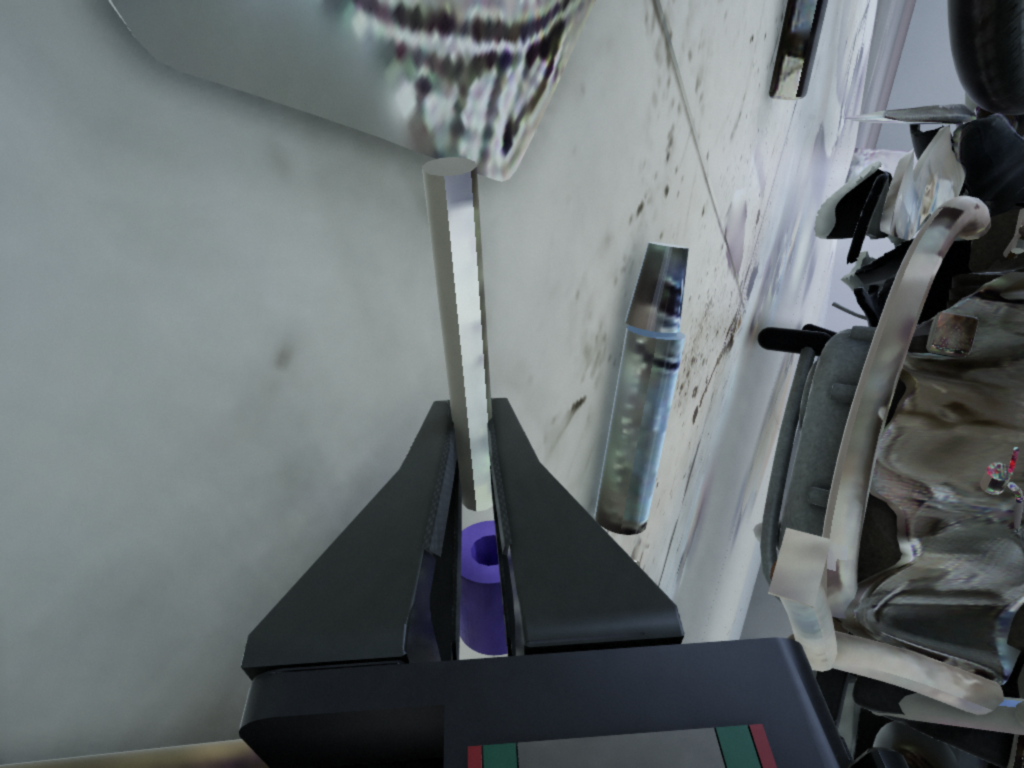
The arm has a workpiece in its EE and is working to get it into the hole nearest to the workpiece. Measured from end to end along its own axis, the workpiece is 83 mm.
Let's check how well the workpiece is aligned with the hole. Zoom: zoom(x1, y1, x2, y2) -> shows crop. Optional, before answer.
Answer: zoom(320, 390, 580, 650)
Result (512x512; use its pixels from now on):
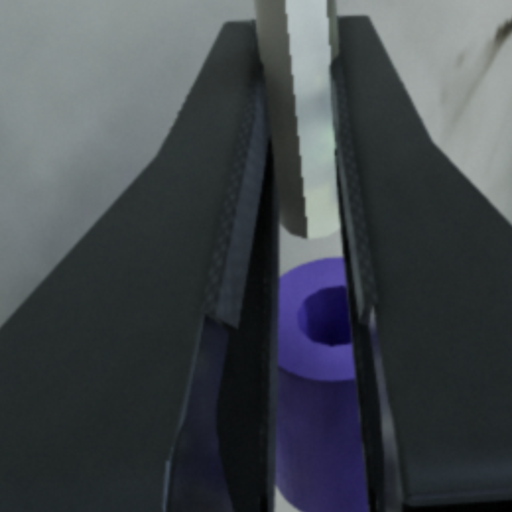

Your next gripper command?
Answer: Tilt the workpiece's back end 8 degrees away from the camera, pivoting on its leading end. Shift the workpiece 2.0 mm right and 2.5 mm toward the camera. Then slide it straight in.

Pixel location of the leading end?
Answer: [313, 210]

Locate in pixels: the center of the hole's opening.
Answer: [336, 315]

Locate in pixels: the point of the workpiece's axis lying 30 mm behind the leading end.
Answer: [297, 35]

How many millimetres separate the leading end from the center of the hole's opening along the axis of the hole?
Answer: 16.4 mm

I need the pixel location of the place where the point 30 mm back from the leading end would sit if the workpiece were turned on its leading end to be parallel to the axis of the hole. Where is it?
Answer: [296, 13]
